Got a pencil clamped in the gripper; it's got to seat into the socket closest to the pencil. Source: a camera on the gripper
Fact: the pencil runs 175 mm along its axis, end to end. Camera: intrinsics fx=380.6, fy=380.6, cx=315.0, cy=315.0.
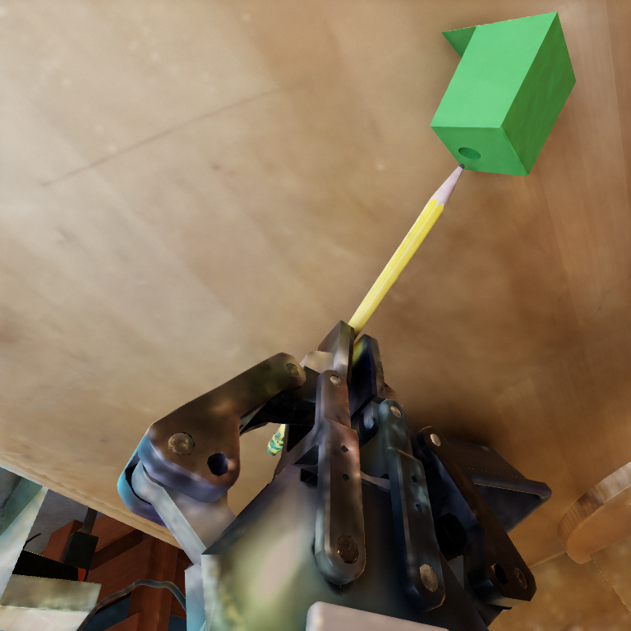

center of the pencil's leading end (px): [463, 164]
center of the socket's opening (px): [469, 153]
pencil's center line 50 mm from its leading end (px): [391, 270]
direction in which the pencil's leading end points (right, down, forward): [0.48, -0.78, -0.41]
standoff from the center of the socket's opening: 2.2 mm
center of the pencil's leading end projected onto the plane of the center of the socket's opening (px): [466, 158]
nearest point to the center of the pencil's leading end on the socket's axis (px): [466, 159]

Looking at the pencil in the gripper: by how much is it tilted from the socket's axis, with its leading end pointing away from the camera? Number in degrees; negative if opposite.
-18

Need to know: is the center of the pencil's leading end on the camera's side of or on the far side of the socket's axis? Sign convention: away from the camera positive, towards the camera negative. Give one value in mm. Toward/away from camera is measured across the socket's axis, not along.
5.2

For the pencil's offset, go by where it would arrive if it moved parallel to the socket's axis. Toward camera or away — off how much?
5.2 mm away from the camera.

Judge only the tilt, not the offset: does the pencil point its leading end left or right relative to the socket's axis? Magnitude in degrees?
right, 9°

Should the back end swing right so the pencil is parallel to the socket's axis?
yes
